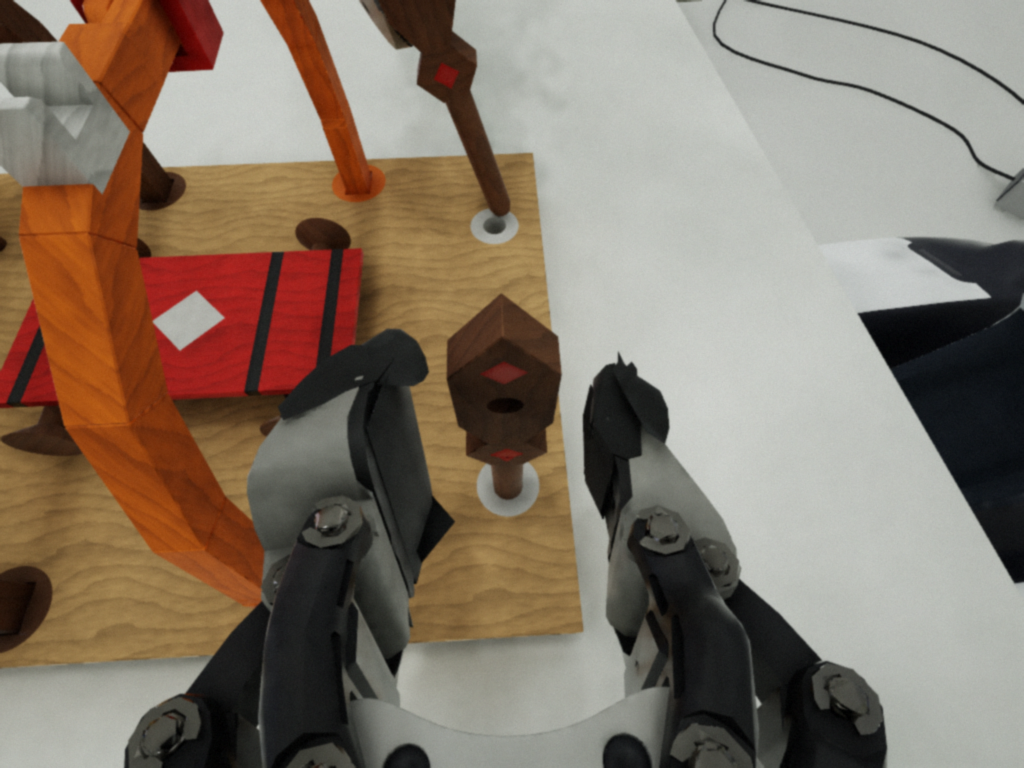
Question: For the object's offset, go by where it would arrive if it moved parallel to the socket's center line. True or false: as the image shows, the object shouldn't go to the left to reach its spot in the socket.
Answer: False
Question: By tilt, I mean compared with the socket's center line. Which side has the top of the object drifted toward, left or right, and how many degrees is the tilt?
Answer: Left, 15.2°
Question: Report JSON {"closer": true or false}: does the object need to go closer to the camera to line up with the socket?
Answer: {"closer": true}
